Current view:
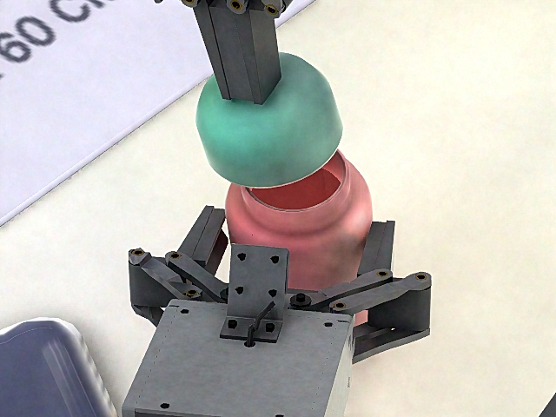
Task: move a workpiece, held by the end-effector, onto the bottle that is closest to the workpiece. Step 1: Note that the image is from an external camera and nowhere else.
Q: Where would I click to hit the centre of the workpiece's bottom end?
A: [274, 139]

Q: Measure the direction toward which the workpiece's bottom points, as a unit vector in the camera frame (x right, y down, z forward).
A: [0.23, 0.67, 0.70]

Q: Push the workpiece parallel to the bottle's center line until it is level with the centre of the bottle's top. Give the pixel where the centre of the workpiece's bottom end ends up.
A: [276, 152]

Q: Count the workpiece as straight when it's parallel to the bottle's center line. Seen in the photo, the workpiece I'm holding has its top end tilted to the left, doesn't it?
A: Yes

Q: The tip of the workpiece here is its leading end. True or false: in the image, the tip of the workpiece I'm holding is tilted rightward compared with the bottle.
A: True

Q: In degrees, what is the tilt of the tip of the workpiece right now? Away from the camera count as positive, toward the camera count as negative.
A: -5°

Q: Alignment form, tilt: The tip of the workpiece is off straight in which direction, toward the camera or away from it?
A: The tip is off straight by 5° toward the camera.

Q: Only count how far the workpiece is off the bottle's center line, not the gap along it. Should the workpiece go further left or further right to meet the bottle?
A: right

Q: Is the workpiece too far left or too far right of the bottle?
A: left

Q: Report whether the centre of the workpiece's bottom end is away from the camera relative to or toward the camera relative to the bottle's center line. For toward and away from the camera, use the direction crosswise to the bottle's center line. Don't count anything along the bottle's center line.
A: Away
